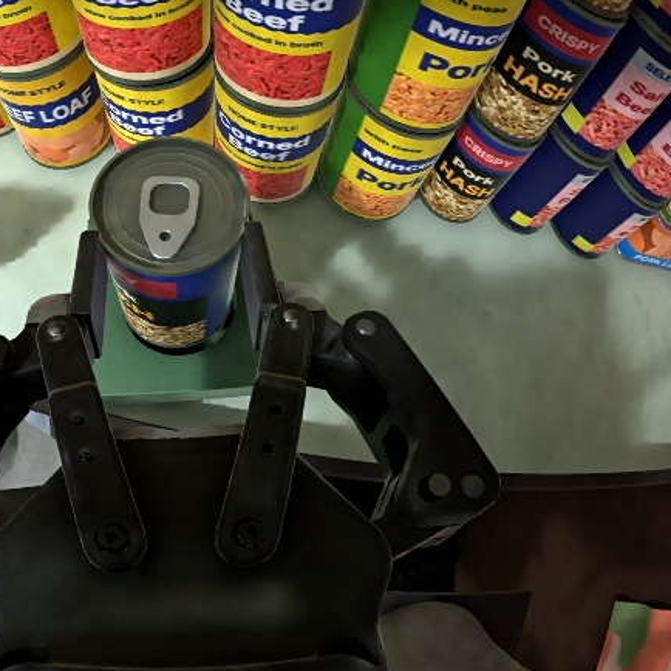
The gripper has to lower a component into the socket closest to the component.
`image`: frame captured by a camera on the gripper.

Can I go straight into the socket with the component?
Not yet. Tilt the component's tail end 4° left and 3° towards the camera, pivoting on its lower end. Then push it straight in.
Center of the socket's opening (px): (178, 299)
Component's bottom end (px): (176, 294)
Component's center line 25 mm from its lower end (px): (174, 271)
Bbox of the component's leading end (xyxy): [120, 244, 232, 348]
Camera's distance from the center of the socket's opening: 24.3 cm
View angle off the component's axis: 22°
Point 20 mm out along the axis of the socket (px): (175, 285)
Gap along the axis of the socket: 7.3 mm
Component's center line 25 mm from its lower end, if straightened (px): (171, 275)
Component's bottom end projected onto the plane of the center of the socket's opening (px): (177, 298)
